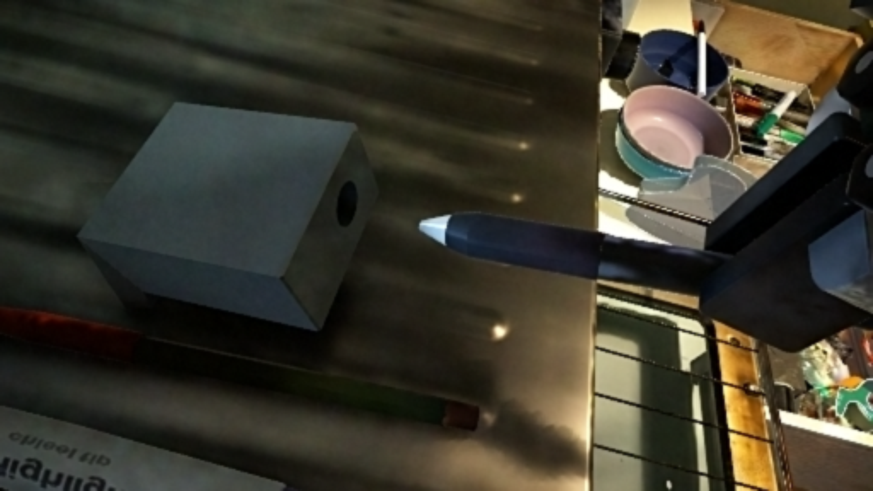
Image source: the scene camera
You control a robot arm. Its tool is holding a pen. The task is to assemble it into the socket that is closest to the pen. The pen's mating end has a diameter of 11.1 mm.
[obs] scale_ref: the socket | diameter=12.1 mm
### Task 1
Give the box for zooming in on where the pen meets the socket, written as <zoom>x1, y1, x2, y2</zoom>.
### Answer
<zoom>270, 70, 610, 410</zoom>
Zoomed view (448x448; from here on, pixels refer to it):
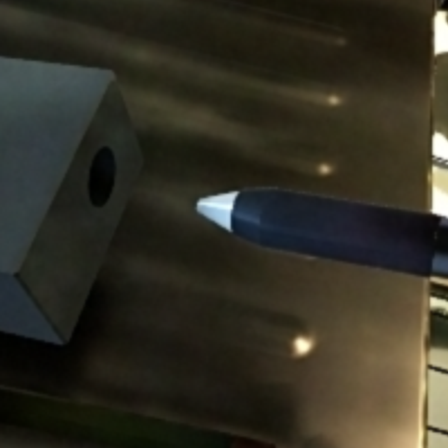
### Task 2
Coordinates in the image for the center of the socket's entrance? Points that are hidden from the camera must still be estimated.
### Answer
(102, 177)
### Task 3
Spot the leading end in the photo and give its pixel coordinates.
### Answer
(198, 205)
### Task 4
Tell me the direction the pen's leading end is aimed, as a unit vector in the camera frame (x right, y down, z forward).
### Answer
[-0.93, -0.17, 0.33]
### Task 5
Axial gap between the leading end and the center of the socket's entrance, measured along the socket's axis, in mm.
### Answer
20.1 mm
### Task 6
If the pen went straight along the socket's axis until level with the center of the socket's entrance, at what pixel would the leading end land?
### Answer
(102, 189)
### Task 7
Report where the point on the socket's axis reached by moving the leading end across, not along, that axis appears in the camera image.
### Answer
(199, 192)
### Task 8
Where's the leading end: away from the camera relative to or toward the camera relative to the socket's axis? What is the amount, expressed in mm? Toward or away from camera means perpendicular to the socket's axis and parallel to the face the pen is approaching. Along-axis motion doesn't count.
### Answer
0.6 mm away
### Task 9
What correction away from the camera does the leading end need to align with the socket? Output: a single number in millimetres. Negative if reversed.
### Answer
-0.6
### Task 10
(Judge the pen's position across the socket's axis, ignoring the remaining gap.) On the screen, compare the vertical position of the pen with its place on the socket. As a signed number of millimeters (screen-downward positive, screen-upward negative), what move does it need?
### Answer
-2.4 mm
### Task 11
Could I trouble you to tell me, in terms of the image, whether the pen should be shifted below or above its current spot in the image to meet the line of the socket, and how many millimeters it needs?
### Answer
Above, 2.4 mm
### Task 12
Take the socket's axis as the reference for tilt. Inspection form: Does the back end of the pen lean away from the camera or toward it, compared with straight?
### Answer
The back end leans 4° toward the camera.
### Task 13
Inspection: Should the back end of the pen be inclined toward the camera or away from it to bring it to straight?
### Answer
The back end should be inclined 4° away from the camera.
